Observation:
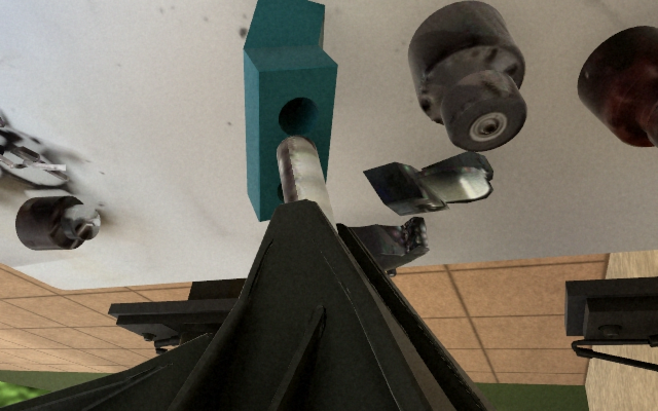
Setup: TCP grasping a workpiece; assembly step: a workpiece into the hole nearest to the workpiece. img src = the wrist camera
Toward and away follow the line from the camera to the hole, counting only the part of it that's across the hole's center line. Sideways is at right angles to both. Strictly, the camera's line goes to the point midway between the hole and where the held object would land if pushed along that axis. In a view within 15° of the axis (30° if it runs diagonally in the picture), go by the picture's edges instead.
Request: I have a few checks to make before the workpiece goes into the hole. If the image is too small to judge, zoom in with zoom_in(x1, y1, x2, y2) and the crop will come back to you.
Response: zoom_in(190, 60, 350, 220)
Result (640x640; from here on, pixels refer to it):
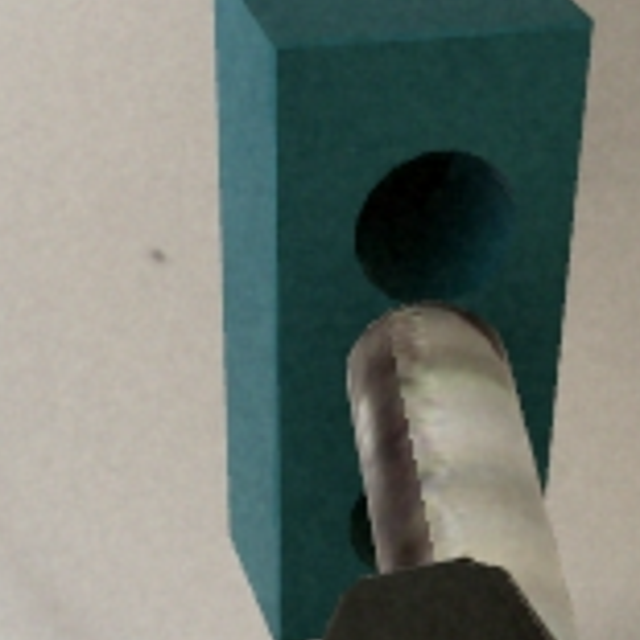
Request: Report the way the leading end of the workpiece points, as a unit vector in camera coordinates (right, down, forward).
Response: [-0.19, -0.74, 0.64]
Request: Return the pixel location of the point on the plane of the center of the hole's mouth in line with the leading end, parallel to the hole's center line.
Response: (368, 264)
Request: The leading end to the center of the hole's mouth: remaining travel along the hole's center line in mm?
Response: 14 mm
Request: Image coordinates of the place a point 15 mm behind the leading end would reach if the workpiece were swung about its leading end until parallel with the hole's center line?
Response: (491, 461)
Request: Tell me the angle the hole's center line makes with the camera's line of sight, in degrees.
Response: 33.5
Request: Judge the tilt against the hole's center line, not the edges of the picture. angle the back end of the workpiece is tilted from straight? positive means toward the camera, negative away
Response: -3.6°
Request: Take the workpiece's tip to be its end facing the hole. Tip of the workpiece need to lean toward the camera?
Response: No
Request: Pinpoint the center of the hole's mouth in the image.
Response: (437, 229)
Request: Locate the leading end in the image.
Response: (423, 353)
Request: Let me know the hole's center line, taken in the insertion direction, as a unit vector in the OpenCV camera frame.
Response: [-0.37, -0.60, 0.71]
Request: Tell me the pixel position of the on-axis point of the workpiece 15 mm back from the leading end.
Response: (453, 493)
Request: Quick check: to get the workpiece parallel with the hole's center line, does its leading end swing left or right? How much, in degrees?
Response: 13.5° left
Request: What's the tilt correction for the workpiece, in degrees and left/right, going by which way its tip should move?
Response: 13.5° left
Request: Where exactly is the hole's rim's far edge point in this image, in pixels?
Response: (475, 289)
